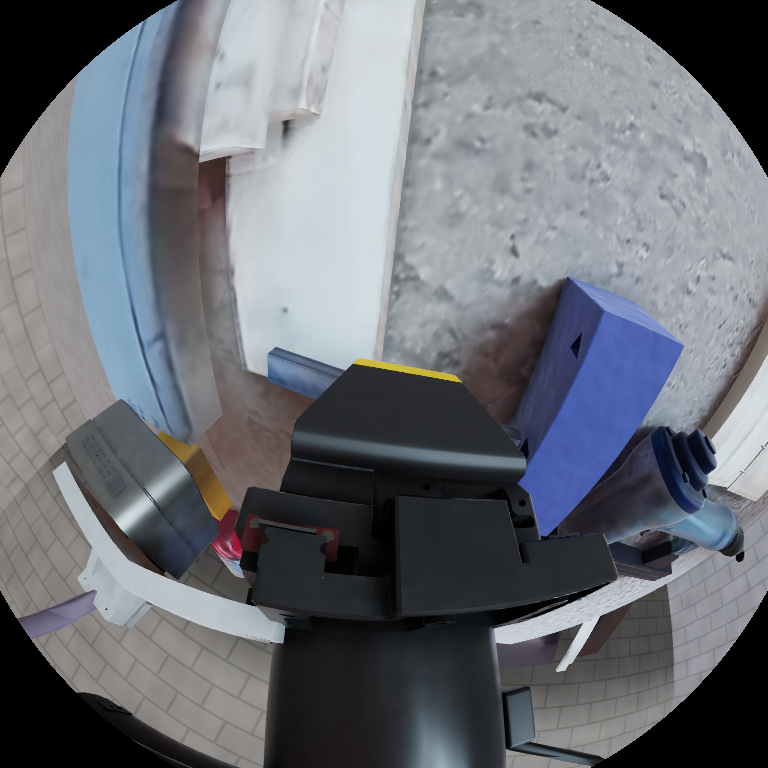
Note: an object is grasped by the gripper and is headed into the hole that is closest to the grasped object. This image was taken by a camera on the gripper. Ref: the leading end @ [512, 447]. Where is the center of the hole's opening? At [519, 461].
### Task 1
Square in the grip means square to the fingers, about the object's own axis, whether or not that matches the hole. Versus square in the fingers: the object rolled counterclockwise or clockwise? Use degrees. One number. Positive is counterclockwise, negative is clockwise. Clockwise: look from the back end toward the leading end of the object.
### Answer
0
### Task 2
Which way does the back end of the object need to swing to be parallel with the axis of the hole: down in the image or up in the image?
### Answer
down
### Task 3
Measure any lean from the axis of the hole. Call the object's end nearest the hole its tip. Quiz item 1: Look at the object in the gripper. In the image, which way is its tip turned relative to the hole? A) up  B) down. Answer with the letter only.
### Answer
B
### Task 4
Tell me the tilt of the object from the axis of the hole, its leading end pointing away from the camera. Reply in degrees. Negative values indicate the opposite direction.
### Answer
6
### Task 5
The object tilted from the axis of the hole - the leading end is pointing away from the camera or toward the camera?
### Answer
away
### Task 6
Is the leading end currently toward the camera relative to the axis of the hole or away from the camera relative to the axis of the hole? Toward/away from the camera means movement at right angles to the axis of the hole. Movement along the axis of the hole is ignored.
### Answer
away
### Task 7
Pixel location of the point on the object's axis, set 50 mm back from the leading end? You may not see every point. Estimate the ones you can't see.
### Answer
[412, 414]
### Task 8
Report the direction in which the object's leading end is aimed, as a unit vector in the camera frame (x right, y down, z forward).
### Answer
[0.94, 0.32, -0.09]
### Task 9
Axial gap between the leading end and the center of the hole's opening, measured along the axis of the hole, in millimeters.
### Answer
4 mm
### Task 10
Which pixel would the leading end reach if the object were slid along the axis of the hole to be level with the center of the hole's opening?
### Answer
[519, 449]
